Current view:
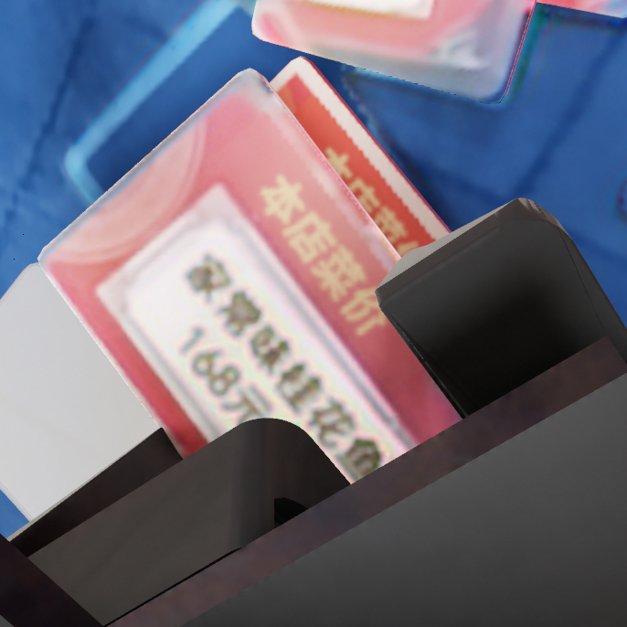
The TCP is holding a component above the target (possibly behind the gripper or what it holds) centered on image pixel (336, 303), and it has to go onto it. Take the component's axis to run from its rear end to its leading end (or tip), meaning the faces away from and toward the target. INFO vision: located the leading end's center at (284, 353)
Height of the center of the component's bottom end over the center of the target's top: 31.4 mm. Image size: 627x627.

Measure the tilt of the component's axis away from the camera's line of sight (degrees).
18
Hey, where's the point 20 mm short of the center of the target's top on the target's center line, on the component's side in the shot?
(307, 322)
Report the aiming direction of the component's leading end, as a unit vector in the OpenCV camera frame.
[0.24, -0.15, 0.96]
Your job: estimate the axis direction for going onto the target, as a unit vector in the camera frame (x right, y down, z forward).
[0.33, -0.24, 0.91]
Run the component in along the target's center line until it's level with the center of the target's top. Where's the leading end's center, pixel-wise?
(332, 320)
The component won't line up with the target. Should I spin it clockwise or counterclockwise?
Spin it 2° counterclockwise.
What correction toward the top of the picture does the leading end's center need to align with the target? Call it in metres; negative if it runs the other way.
0.004
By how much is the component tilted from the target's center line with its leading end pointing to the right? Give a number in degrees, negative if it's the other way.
-5
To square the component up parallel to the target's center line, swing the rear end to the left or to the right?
left
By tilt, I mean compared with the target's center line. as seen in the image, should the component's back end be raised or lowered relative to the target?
it should be lowered.
